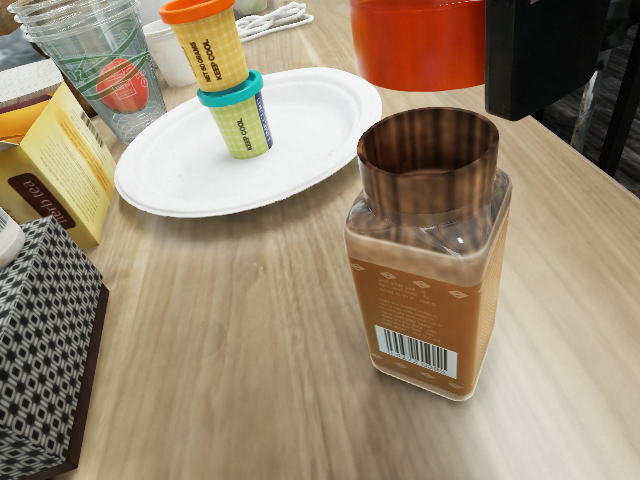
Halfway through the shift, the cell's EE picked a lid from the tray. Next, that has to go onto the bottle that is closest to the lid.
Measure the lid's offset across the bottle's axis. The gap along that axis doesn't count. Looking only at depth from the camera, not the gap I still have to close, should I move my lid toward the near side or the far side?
Toward the near side.

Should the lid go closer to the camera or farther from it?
Closer

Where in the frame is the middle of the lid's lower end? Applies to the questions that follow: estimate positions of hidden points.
(447, 51)

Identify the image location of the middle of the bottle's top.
(424, 138)

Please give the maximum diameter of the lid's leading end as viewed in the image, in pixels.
196 px

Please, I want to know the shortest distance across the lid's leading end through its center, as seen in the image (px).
69 px

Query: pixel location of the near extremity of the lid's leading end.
(450, 91)

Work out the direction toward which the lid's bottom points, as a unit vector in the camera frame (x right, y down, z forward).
[0.20, 0.72, 0.66]

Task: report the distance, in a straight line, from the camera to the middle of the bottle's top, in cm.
11.7 cm

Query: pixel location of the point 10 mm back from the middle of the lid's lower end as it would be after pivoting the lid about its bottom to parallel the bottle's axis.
(447, 5)

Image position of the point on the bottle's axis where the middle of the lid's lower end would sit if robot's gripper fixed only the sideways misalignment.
(421, 62)

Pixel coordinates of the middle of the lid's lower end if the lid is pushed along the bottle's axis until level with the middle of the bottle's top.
(446, 127)
